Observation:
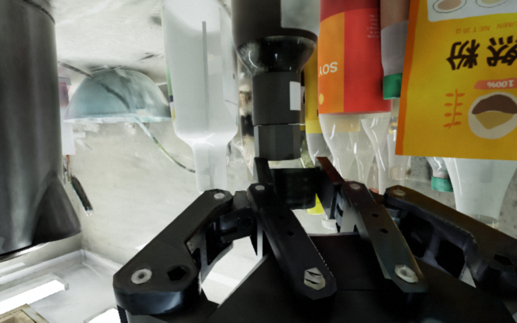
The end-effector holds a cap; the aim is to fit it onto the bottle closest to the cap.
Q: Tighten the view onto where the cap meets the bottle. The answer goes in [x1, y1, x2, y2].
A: [240, 110, 360, 230]
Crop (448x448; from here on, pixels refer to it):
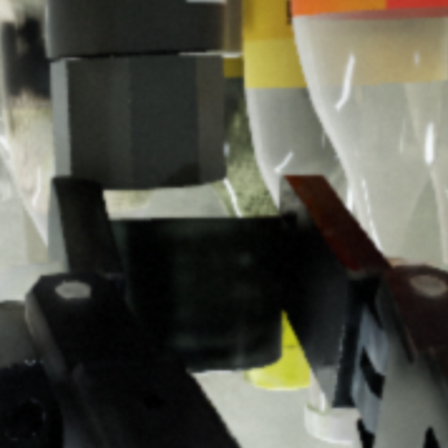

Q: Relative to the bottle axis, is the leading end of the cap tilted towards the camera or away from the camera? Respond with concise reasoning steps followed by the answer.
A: Leading end at (181, 216)
20 mm back along its center line: (184, 335)
If it were straight, that would be at (185, 332)
The difference has a component of 3.7 px towards the camera
At about 1.45 px/mm, that's 3.7 / 1.45 = 2.6 mm
Its back end leans asin(2.6 / 20) = 7° that way, so its leading end points away from the camera
Final answer: away

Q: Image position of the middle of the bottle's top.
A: (139, 181)

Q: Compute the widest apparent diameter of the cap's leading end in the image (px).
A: 198 px

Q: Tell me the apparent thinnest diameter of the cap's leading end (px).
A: 1 px

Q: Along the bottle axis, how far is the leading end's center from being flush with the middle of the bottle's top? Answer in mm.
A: 6.3 mm

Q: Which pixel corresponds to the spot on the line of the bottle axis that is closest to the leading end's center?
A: (141, 218)

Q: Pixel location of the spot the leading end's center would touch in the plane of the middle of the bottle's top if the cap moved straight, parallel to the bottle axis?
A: (180, 180)
